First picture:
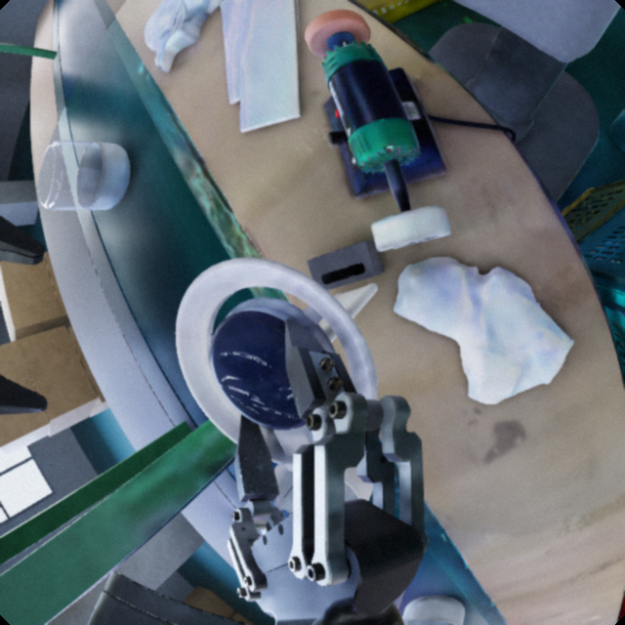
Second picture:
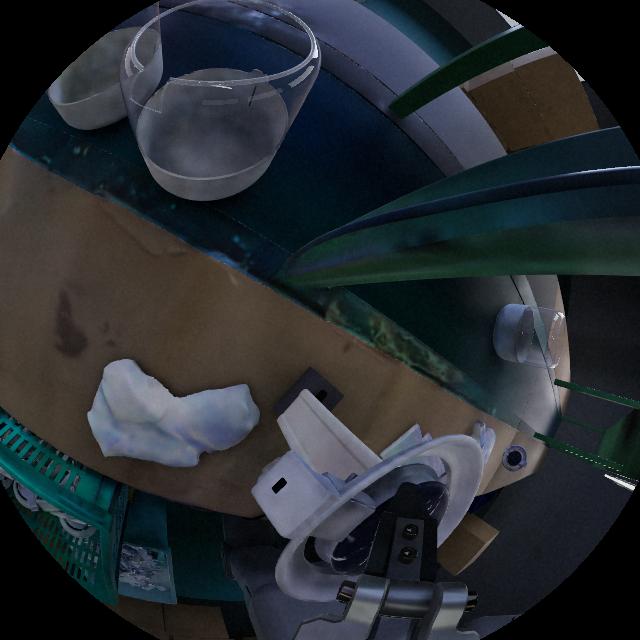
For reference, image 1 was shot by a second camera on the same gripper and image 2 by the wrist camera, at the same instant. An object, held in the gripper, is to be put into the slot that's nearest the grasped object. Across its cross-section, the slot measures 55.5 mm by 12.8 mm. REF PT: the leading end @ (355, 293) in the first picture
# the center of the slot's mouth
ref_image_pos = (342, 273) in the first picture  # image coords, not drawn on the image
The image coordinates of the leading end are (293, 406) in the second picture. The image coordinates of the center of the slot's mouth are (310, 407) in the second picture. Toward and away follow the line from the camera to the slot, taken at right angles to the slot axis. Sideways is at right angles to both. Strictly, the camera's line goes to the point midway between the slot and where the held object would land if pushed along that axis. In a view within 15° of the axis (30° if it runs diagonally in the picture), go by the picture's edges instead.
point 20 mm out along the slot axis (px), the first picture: (336, 275)
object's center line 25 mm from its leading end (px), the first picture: (349, 298)
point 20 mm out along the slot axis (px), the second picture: (317, 414)
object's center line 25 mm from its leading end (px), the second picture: (299, 415)
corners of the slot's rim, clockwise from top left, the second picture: (322, 388), (328, 393), (299, 425), (292, 420)
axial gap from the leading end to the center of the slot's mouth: 8.6 mm
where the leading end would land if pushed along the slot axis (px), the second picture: (290, 403)
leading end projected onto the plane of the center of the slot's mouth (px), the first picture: (358, 291)
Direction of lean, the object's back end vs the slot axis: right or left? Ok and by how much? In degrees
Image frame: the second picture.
left, 1°
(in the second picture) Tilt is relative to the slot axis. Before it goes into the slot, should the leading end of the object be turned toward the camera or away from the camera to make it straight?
toward
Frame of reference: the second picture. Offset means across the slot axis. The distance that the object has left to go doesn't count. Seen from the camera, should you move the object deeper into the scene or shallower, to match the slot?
Deeper
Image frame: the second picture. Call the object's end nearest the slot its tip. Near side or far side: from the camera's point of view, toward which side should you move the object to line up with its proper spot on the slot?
Far side
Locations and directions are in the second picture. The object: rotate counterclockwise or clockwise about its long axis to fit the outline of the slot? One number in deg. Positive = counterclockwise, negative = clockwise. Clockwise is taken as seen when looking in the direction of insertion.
-2
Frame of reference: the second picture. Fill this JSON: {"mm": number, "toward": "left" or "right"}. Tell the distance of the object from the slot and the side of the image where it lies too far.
{"mm": 16.0, "toward": "left"}
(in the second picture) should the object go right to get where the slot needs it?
yes
